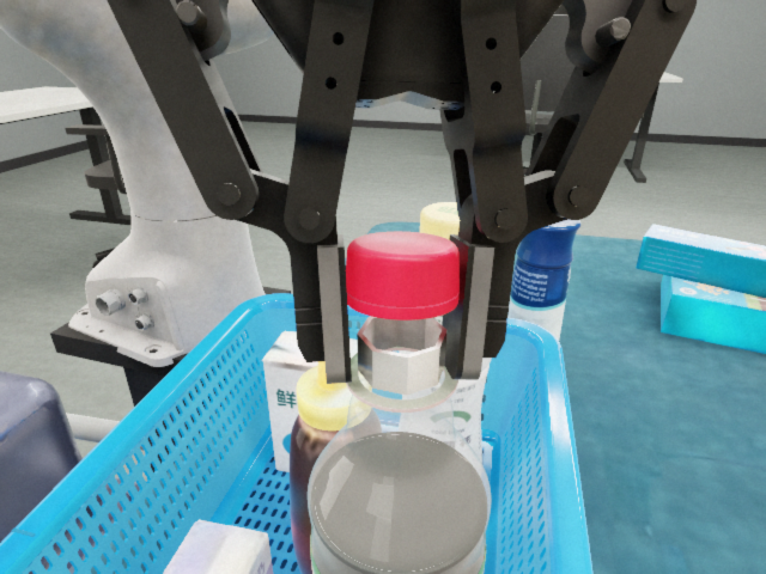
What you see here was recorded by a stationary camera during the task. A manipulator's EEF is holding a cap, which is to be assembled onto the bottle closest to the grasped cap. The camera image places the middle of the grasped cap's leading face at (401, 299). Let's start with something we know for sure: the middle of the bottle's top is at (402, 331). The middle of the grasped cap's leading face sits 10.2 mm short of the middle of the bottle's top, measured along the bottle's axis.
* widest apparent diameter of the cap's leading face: 114 px
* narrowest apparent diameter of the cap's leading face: 39 px
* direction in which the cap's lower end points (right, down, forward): [-0.02, 0.95, 0.32]
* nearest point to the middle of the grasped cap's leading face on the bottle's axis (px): (403, 299)
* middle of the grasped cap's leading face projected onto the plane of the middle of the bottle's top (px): (400, 331)
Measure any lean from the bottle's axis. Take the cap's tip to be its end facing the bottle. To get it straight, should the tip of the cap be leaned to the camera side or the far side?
Lean it 8° to the far side.
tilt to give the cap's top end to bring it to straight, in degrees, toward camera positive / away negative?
+8°
